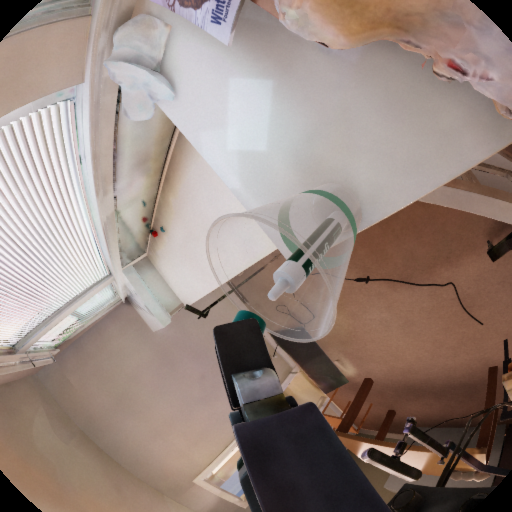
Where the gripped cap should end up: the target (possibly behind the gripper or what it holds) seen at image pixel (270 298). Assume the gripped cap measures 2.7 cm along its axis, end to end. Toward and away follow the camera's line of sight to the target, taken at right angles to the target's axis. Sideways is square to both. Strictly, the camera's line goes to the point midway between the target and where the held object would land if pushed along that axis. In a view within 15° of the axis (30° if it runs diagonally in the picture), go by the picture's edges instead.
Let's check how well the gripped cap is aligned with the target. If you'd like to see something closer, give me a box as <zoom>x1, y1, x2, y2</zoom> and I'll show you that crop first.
<zoom>220, 260, 320, 360</zoom>
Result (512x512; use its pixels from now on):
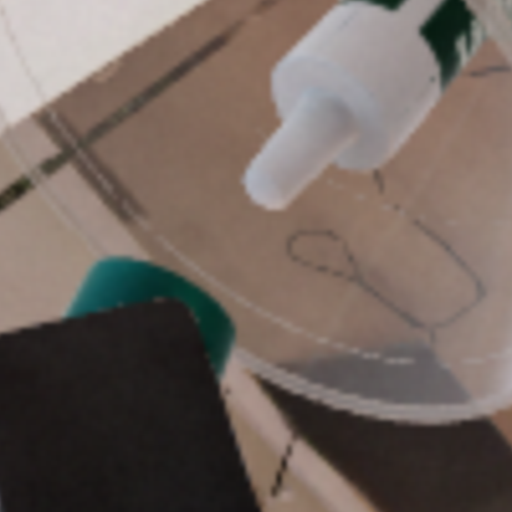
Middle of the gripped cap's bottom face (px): [163, 303]
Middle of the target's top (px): [256, 197]
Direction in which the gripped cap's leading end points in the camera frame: [0.35, -0.69, 0.63]
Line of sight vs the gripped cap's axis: 65 deg
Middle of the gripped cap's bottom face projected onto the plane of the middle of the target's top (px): [267, 190]
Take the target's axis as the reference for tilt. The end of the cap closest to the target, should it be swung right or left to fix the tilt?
It should be swung right.
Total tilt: 18 deg
